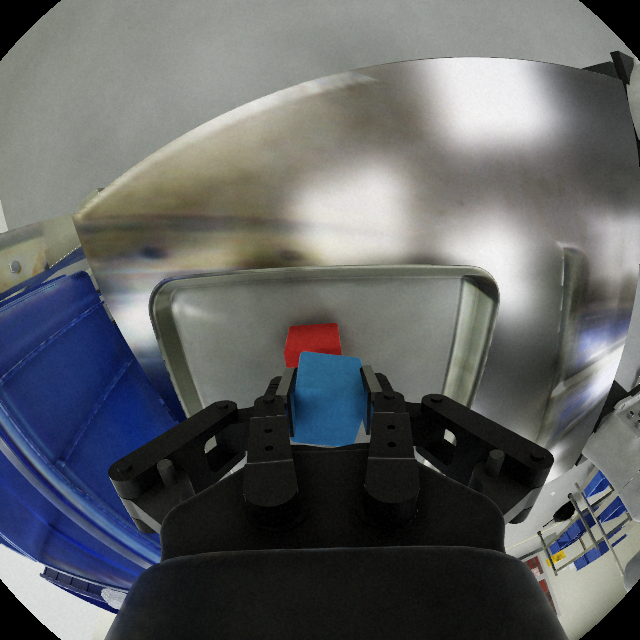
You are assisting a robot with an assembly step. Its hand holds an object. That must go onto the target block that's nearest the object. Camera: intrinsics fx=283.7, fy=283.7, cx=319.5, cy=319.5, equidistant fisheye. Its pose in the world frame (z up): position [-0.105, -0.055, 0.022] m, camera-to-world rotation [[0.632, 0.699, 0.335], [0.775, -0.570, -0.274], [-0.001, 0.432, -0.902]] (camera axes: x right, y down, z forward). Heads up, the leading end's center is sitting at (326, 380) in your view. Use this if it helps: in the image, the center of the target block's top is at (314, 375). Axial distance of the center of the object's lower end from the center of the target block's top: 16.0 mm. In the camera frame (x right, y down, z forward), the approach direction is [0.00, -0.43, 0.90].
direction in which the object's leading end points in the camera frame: [0.01, -0.41, 0.91]
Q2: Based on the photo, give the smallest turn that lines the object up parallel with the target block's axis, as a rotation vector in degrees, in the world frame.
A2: [0, 1, 0]
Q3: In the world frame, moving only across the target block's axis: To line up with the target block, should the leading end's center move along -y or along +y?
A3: -y
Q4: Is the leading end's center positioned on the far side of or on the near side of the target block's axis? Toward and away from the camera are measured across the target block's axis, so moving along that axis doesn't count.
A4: near side
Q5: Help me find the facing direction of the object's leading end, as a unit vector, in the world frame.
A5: [0.02, -0.01, -1.00]
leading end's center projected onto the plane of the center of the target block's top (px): (326, 364)
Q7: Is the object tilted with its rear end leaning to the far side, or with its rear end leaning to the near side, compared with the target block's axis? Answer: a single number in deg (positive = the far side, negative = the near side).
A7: -1
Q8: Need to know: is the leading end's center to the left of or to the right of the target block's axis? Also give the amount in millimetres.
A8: 7.3 mm right
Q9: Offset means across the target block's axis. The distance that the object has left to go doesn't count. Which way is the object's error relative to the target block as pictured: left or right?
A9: Right
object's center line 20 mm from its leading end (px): (326, 402)
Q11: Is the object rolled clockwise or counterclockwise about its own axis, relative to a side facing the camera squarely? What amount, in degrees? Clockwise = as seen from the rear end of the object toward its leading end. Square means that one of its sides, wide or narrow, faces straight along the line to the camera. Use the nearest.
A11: 9 degrees clockwise
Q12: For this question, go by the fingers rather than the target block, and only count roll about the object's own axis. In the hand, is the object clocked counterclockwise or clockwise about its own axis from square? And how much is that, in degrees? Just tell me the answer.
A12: 10 degrees clockwise
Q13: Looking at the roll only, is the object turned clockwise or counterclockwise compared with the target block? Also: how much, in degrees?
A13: 12 degrees clockwise
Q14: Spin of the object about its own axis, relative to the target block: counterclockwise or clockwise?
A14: clockwise
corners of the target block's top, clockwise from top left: (283, 352), (340, 348), (342, 396), (292, 399)
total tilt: 1 degree
